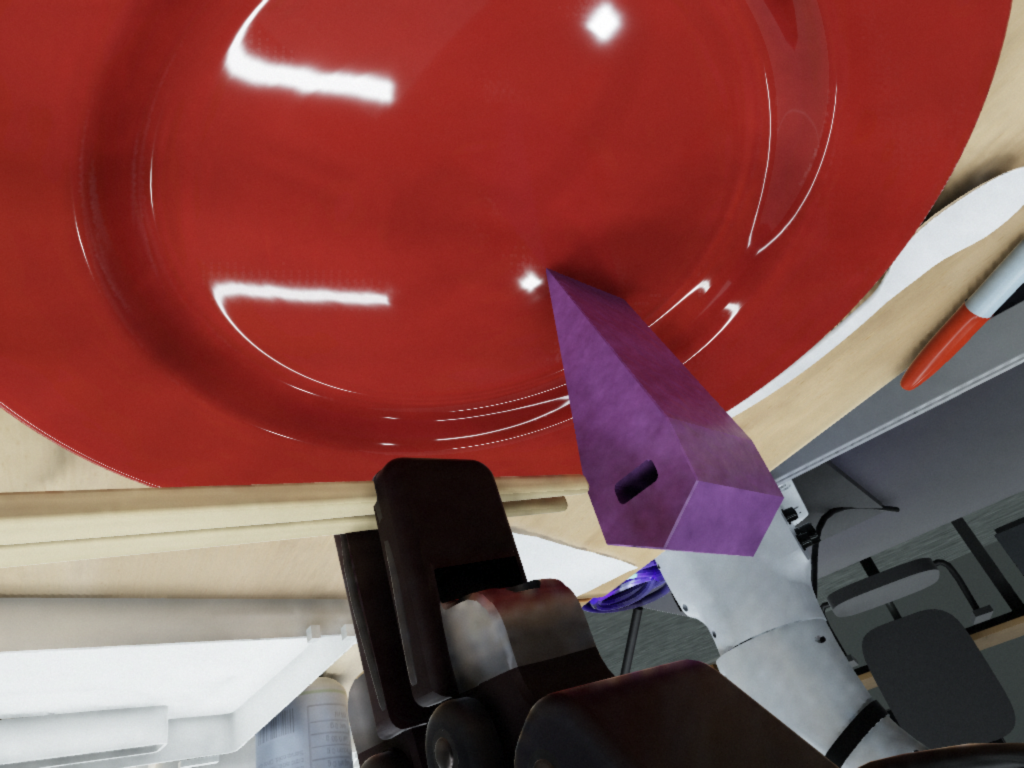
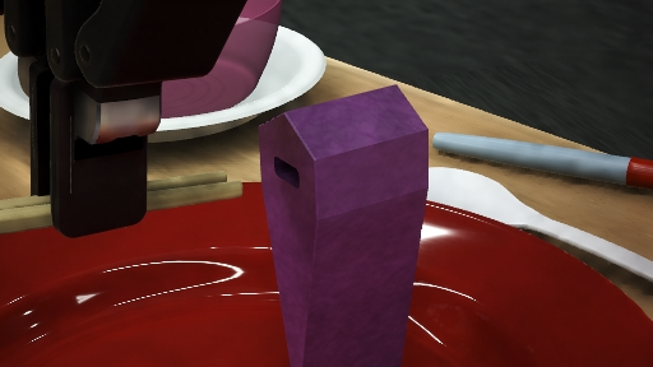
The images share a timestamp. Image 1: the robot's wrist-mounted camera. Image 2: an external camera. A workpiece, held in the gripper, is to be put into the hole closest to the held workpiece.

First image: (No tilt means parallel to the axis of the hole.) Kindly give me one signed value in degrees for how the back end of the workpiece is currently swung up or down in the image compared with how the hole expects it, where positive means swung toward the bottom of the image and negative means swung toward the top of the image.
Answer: +8°
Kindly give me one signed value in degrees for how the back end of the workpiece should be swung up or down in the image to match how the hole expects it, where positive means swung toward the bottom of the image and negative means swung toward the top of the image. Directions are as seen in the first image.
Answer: -8°
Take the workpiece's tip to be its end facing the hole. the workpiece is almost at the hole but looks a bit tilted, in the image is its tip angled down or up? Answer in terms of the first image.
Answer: its tip is angled up.
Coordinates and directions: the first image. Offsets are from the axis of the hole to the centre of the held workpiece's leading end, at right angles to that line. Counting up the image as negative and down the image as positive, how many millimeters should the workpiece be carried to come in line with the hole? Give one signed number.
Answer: -4.8 mm
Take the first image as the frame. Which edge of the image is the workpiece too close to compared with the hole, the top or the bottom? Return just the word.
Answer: bottom
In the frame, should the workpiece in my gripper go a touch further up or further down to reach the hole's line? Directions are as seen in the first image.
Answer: up
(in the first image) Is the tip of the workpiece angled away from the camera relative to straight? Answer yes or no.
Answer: yes
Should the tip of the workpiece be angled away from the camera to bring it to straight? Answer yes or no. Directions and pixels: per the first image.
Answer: no
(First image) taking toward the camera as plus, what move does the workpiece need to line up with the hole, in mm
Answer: +1.4 mm
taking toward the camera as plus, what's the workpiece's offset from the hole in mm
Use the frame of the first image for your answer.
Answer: -1.4 mm
